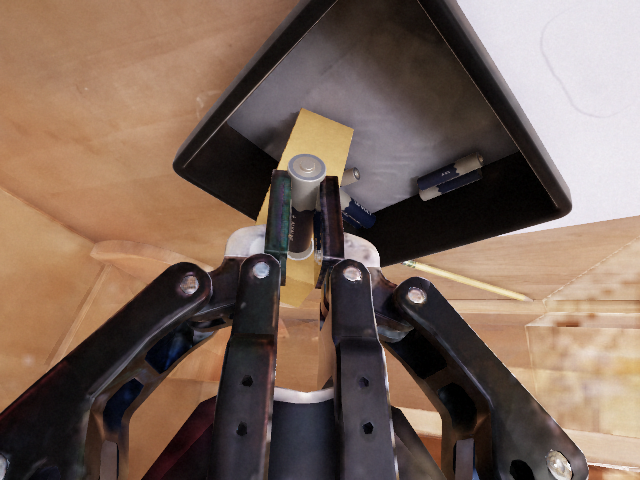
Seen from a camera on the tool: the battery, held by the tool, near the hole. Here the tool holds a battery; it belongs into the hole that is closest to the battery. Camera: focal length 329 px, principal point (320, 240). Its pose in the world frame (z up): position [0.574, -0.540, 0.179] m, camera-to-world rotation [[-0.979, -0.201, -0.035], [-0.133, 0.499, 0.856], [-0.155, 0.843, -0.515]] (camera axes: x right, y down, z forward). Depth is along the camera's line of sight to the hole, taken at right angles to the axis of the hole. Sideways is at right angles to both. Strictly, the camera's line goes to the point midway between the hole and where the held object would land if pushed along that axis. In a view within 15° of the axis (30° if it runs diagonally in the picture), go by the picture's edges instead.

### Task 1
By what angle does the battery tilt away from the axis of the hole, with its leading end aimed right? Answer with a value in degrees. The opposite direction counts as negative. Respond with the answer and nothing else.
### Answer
10
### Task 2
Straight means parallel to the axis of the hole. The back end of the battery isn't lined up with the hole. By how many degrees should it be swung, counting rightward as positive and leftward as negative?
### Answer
+10°
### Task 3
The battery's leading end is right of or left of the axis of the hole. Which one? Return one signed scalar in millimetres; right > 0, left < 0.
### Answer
-0.5
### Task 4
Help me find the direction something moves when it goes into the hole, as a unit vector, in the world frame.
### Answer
[0.16, 0.99, 0.00]
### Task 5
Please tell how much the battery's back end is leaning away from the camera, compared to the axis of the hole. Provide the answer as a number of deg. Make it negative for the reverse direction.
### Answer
1
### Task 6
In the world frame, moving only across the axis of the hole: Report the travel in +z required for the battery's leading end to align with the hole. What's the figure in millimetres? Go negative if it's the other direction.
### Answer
-0.1
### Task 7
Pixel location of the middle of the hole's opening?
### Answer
(296, 243)
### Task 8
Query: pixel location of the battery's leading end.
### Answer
(296, 240)
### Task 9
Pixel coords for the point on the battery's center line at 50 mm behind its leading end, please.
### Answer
(307, 165)
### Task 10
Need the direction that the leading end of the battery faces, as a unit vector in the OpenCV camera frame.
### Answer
[-0.14, 0.54, 0.83]
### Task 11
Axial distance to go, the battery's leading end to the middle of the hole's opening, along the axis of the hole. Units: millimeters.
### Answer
2.4 mm
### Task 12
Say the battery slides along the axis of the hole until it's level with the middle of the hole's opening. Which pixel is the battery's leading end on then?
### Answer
(295, 243)
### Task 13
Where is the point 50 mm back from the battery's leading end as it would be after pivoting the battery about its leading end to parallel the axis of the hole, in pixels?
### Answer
(328, 176)
